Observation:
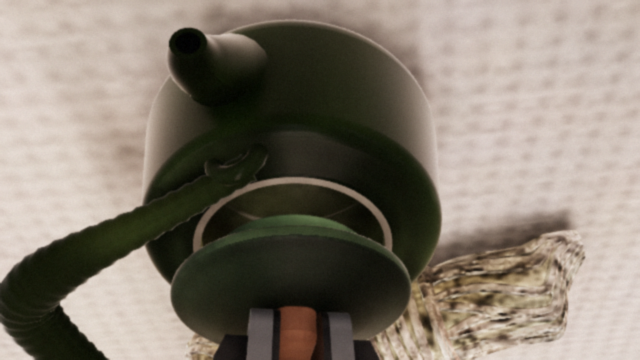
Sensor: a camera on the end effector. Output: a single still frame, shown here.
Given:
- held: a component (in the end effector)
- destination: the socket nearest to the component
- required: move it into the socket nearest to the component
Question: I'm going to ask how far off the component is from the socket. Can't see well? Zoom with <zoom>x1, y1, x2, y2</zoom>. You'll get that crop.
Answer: <zoom>70, 60, 370, 360</zoom>
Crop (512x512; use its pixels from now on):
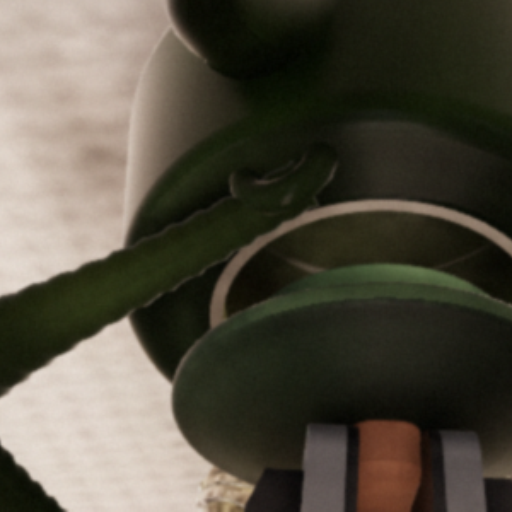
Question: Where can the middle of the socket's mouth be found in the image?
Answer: (381, 329)
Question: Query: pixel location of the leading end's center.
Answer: (379, 344)
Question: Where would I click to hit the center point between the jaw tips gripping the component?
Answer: (383, 506)
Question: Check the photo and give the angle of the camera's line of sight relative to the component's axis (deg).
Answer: 56.7
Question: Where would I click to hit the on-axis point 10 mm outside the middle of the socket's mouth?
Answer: (382, 377)
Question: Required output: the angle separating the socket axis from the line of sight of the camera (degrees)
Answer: 48.8
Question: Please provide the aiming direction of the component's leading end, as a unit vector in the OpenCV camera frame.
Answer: [-0.05, -0.74, 0.67]
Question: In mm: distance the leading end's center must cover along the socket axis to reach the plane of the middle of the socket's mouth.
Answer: 5.6 mm
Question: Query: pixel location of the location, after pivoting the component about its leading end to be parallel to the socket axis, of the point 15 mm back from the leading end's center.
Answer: (379, 422)
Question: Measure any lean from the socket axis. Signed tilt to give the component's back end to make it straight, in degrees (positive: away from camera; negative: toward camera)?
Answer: -6.9°
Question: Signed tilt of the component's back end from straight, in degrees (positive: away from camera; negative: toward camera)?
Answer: +6.9°
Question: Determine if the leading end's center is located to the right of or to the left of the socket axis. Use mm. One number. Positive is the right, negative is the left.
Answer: -0.4
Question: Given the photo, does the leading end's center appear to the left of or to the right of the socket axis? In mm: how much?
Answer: 0.4 mm left
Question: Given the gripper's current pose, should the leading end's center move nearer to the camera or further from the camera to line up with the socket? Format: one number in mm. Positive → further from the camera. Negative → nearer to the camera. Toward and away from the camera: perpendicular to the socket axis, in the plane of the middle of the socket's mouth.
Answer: 2.8
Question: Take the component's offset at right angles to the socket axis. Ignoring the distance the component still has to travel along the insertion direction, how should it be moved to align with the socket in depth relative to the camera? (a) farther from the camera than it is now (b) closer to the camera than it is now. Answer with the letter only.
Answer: a
